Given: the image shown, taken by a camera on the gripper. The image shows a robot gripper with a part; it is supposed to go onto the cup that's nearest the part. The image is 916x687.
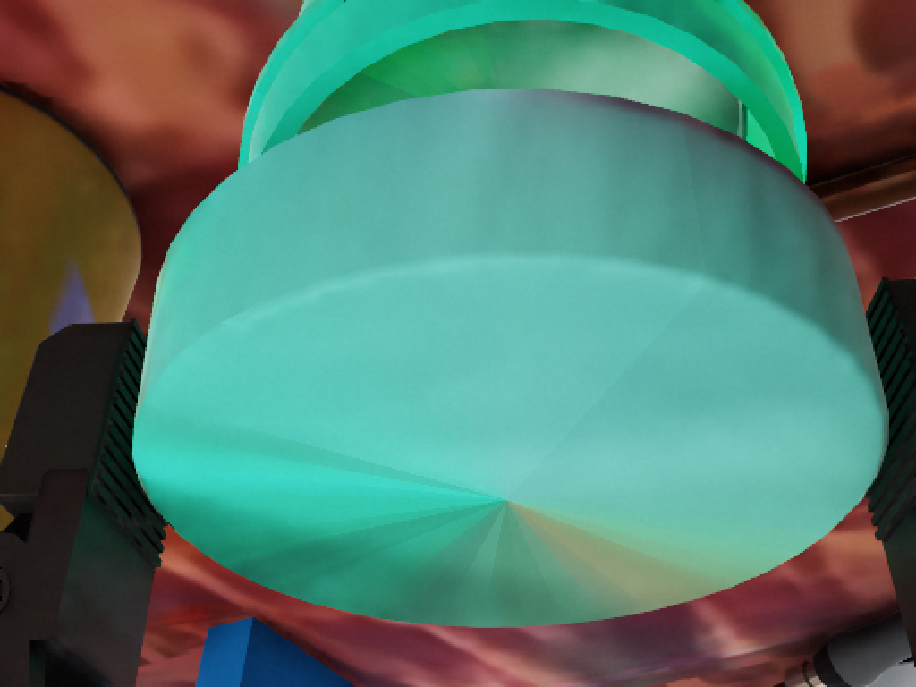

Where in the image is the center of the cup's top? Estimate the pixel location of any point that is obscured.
(522, 260)

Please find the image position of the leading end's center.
(501, 358)

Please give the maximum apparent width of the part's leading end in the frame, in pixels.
700

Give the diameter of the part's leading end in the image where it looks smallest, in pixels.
421

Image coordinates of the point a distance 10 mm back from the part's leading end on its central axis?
(504, 446)

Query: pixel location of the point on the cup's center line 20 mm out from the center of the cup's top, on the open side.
(531, 398)

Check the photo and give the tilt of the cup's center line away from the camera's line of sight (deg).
40

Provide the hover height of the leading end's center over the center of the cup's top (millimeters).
14.2

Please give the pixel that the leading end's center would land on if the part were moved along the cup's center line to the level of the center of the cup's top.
(498, 264)

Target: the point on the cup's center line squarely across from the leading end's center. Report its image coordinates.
(528, 354)

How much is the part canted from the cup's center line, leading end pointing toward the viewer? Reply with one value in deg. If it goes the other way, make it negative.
9

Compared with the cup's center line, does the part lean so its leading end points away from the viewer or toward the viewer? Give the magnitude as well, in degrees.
9° toward

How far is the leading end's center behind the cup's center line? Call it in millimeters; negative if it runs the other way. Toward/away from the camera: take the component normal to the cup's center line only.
0.4

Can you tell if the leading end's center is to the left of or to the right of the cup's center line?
left

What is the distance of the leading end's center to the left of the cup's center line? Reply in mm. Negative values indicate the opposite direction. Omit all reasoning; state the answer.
2.6
